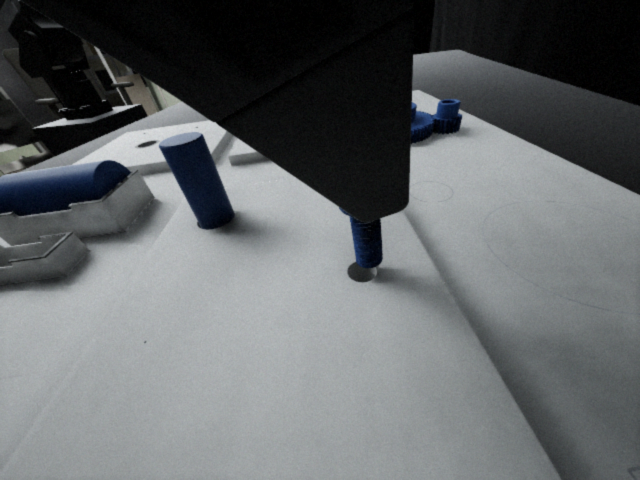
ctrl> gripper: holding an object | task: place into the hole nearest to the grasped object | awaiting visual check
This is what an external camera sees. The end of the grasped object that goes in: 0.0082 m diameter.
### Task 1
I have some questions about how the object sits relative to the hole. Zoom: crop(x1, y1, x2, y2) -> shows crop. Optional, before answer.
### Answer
crop(330, 200, 430, 300)
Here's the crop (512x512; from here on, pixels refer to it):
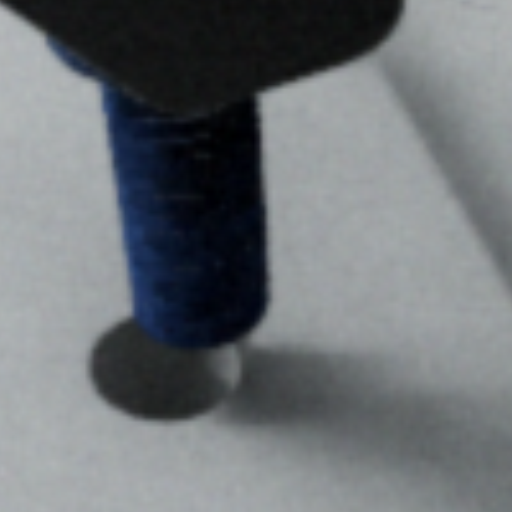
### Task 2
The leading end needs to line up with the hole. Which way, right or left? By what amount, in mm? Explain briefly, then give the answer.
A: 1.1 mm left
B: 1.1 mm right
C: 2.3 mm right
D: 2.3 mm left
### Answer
Leading end at x=200, y=303, hole at x=163, y=364
Gap along the axis ≈ 4.4 mm
Pushed straight in, it lands at x=200, y=352
Its miss has a component of 36.8 px right
Scale that way ≈ 16.2 px/mm
Offset = 36.8 / 16.2 = 2.3 mm
So: D
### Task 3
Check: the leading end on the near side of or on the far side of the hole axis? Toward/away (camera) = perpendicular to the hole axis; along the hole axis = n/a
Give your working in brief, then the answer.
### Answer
Leading end at x=200, y=303, hole at x=163, y=364
Gap along the axis ≈ 4.4 mm
Pushed straight in, it lands at x=200, y=352
Its miss has a component of 11.9 px to the far side
Scale that way ≈ 11.78 px/mm
Offset = 11.9 / 11.78 = 1.0 mm
So: far side
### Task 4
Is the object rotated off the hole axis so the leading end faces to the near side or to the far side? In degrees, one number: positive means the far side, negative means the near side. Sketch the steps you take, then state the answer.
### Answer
Leading end at x=200, y=303
10 mm back along its center line: x=189, y=175
If it were straight, that would be at x=202, y=175
The difference has a component of 0.2 px to the far side
At about 11.34 px/mm, that's 0.2 / 11.34 = 0.0 mm
Its top leans asin(0.0 / 10) = 0° that way
So: 0
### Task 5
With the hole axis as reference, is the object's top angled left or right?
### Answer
left
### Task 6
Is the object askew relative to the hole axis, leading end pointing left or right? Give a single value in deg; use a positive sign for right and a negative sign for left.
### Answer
4
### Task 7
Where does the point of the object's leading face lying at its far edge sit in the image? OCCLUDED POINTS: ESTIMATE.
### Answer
x=200, y=256
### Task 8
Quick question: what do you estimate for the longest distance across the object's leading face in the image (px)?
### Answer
138 px
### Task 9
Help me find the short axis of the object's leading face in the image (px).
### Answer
95 px
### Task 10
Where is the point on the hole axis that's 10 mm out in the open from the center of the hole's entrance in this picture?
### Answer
x=161, y=245
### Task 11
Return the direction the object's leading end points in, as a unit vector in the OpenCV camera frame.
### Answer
[0.19, 0.76, 0.62]
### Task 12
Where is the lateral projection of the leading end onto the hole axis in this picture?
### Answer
x=162, y=314
